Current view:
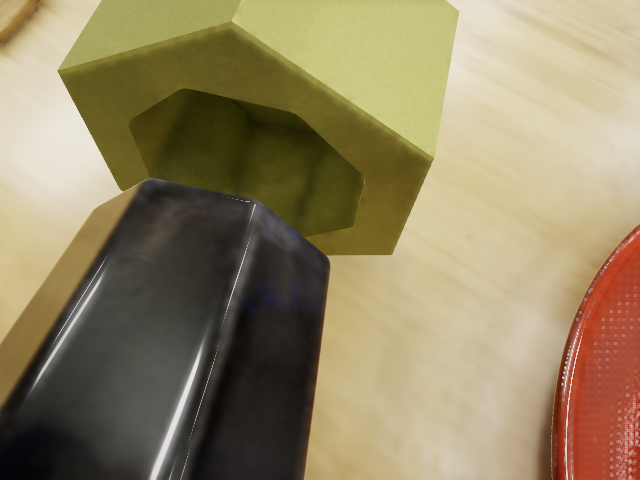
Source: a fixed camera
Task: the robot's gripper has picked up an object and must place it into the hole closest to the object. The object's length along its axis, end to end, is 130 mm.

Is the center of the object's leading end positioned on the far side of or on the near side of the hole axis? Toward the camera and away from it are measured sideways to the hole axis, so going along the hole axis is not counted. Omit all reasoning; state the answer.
near side
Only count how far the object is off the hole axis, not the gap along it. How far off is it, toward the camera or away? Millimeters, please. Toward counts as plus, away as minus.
+6 mm
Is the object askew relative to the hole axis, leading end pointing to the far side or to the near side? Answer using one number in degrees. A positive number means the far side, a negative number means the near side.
6.8
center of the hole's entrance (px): [248, 178]
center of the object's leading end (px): [216, 256]
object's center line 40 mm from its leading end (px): [148, 443]
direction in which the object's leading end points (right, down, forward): [0.20, -0.81, 0.55]
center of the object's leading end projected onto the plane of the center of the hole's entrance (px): [249, 165]
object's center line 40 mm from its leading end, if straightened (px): [147, 445]
